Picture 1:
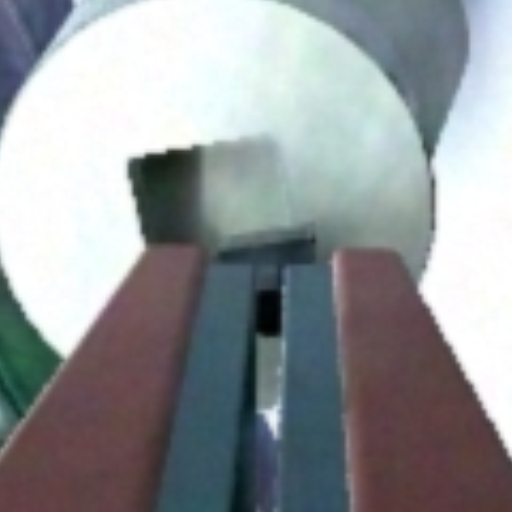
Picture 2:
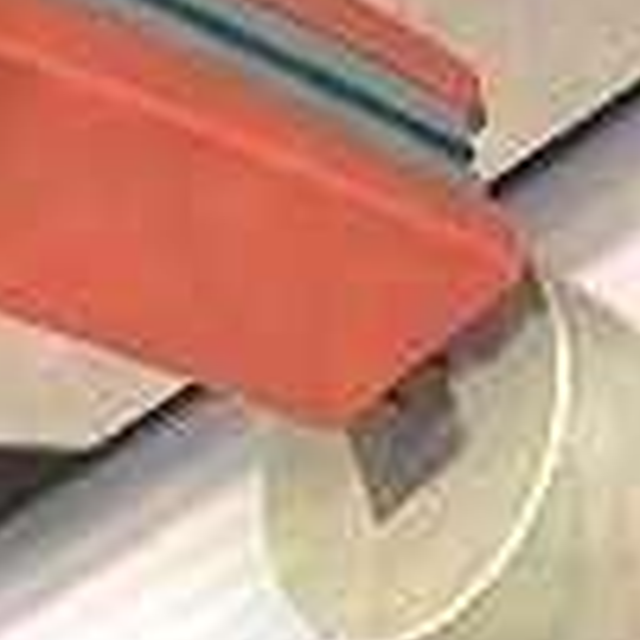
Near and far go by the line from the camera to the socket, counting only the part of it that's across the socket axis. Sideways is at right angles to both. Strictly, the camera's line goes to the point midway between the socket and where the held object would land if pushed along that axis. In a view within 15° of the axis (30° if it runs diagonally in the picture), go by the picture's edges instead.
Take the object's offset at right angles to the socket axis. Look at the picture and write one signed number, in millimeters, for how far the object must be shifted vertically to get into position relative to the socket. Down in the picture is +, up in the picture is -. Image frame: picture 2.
+5.1 mm

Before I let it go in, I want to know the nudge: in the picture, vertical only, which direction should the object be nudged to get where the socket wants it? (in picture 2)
Down
